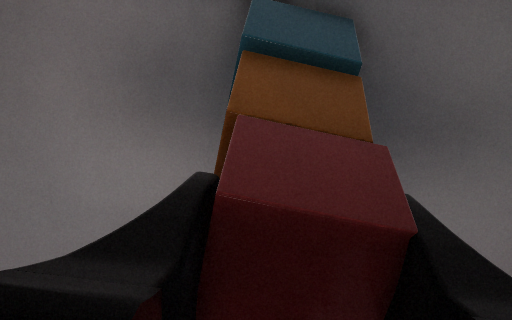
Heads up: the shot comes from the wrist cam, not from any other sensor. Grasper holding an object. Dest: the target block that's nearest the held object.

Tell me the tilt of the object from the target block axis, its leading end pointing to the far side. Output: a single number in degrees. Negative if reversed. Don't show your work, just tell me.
7.9

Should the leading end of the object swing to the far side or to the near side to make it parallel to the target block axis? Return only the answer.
Near side

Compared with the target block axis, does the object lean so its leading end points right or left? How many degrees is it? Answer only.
0.5° left

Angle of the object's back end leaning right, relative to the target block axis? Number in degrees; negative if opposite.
0.5

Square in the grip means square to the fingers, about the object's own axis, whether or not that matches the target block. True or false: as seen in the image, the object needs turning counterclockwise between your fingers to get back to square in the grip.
True

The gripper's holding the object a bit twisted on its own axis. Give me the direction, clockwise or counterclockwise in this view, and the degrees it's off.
Clockwise, 6.3°

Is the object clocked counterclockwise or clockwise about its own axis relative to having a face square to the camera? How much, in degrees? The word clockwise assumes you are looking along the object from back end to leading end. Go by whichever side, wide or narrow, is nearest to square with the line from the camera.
12.8° clockwise

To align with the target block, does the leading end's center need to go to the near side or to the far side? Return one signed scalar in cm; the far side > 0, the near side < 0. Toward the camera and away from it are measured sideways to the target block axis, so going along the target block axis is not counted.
0.05
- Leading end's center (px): (295, 194)
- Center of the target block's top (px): (283, 184)
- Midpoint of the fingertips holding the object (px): (293, 222)
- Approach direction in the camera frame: [0.08, -0.57, 0.82]
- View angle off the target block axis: 37.5°
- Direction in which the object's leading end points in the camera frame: [0.07, -0.45, 0.89]
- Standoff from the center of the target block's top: 0.48 cm
